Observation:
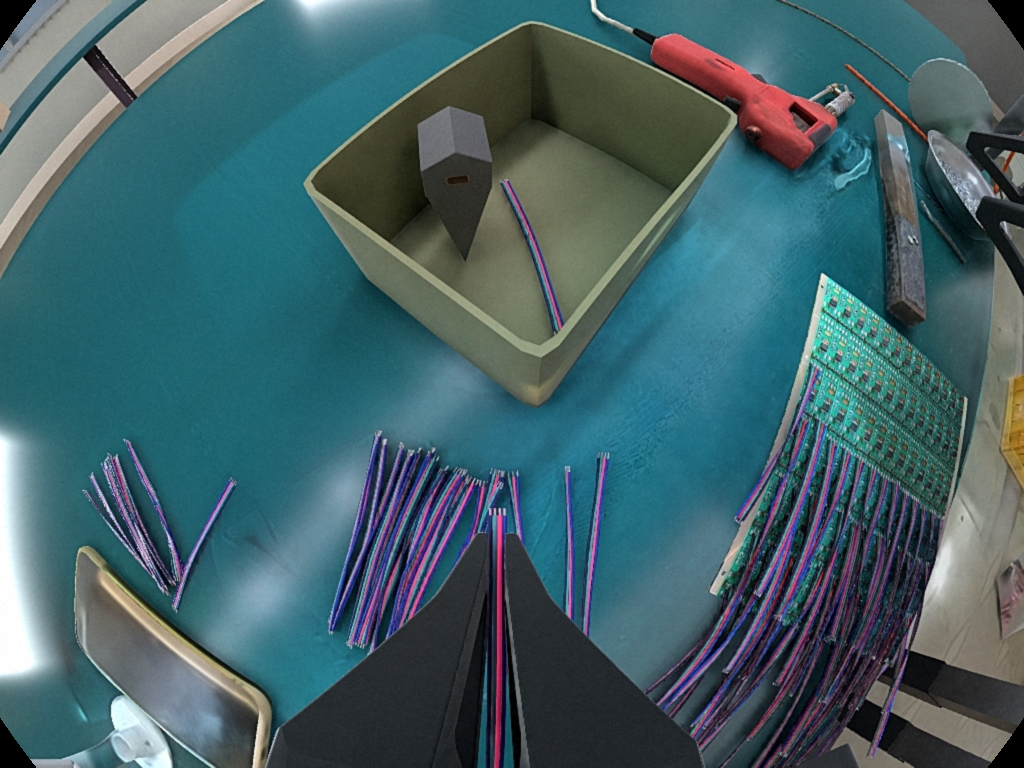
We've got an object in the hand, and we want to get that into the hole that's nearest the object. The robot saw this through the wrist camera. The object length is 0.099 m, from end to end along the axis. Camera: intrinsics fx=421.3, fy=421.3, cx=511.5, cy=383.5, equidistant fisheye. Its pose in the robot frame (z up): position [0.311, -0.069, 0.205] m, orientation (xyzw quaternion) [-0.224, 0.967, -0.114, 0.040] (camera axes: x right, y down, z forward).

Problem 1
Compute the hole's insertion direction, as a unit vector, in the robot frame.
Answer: [0.59, -0.81, 0.00]
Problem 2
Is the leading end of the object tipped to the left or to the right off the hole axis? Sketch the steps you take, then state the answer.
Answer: Leading end at (497,508)
50 mm back along its center line: (492,686)
If it were straight, that would be at (527,672)
The difference has a component of 35.4 px to the left
At about 3.65 px/mm, that's 35.4 / 3.65 = 9.7 mm
Its back end leans asin(9.7 / 50) = 11° that way, so its leading end points to the right
Answer: right
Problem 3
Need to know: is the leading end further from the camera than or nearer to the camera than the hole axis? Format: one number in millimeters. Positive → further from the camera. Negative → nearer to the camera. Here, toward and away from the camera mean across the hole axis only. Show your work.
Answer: Leading end at (497,508), hole at (457,180)
Gap along the axis ≈ 117.9 mm
Pushed straight in, it lands at (447,170)
Its miss has a component of 10.9 px nearer to the camera
Scale that way ≈ 1.75 px/mm
Offset = 10.9 / 1.75 = 6.2 mm
Answer: -6.2
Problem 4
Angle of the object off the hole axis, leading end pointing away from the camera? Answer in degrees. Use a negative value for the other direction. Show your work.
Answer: If it were straight, the object would be seen about 92° from end-on
It's seen about 82° from end-on
Its back end leans 92 - 82 = 10° nearer to the camera, so its leading end points further from the camera
Answer: 10
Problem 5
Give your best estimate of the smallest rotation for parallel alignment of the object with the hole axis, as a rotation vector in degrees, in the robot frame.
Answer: [-9, -7, 11]
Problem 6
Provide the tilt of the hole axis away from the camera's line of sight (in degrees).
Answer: 48
